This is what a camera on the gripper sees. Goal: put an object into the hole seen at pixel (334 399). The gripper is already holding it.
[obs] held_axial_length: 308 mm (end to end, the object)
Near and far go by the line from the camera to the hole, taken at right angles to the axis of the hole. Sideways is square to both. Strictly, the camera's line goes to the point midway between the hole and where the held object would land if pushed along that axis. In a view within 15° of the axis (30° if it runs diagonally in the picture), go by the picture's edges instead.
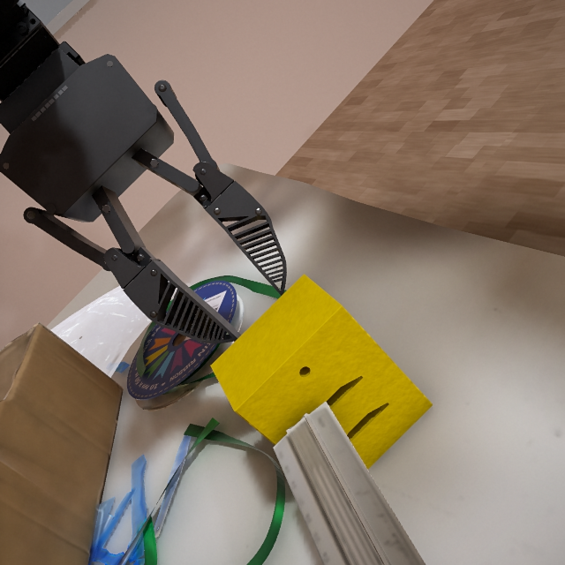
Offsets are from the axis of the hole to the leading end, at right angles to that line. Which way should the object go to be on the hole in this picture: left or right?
right
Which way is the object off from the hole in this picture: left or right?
left
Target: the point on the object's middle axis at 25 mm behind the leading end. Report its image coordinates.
(316, 459)
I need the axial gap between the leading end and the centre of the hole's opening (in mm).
5.5
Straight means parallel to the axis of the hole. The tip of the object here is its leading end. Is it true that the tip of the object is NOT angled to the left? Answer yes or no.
yes
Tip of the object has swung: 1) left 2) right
2
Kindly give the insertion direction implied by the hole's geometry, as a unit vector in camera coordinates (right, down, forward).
[-0.33, -0.31, 0.89]
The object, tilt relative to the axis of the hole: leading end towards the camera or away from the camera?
Towards
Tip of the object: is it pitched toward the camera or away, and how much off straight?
Toward, 2°
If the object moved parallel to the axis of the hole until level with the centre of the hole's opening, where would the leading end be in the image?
(294, 417)
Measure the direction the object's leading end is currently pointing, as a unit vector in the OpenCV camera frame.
[-0.28, -0.39, 0.88]
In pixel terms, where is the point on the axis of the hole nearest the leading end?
(339, 405)
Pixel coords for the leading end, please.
(298, 423)
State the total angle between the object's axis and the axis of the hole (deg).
5
